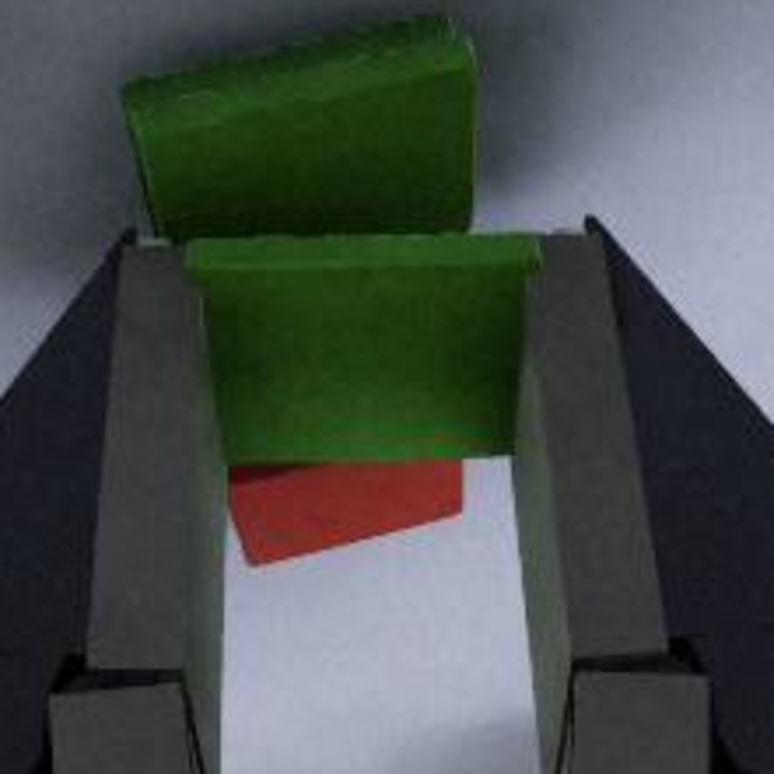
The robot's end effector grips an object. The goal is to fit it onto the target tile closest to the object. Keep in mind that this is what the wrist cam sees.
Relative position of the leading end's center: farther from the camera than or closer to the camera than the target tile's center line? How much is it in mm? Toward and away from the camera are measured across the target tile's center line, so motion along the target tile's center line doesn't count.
5.7 mm farther
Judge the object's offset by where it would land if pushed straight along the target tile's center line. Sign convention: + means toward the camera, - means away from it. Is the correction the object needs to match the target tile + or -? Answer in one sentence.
The correction is +.
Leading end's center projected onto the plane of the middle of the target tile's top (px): (327, 227)
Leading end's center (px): (361, 341)
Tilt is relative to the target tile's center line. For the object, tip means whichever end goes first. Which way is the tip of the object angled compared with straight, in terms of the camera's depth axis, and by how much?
Away from the camera, 12.7°
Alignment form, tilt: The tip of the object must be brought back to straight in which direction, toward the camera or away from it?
The tip must be brought back 12.7° toward the camera.
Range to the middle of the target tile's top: 14.4 cm
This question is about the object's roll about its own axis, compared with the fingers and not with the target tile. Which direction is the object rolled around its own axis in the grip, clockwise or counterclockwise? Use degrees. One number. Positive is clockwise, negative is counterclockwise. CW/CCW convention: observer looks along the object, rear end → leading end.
1.5
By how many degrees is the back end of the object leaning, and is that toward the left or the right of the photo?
11.1°, toward the left.
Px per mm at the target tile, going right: 12.8
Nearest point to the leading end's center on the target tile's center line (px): (354, 308)
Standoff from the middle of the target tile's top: 10.8 mm
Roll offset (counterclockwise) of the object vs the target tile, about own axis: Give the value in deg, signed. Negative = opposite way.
-3.7
